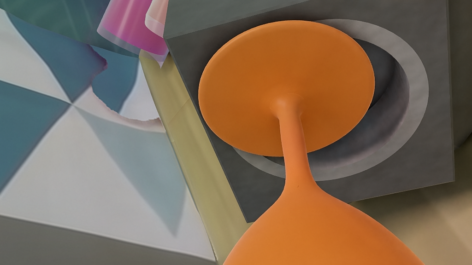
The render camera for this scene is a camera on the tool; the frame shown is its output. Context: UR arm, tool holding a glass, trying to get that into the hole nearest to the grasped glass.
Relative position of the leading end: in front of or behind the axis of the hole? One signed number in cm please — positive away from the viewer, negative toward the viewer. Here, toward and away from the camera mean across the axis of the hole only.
-1.6
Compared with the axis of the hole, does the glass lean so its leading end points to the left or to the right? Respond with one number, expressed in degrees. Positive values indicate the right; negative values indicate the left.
0
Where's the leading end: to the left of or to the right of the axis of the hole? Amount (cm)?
1.5 cm left
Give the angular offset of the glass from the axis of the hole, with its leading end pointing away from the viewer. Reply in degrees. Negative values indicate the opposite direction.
-3
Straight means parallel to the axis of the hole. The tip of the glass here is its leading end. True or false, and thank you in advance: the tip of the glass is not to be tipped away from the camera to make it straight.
False
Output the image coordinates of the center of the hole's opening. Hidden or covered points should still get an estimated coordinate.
[323, 110]
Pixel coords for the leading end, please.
[285, 93]
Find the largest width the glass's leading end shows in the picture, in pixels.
177
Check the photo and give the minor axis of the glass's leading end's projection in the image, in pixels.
132
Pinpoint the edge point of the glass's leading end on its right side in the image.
[373, 76]
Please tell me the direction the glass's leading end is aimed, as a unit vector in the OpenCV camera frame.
[-0.04, -0.70, 0.71]
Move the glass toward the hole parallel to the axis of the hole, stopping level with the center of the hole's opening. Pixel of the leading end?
[285, 89]
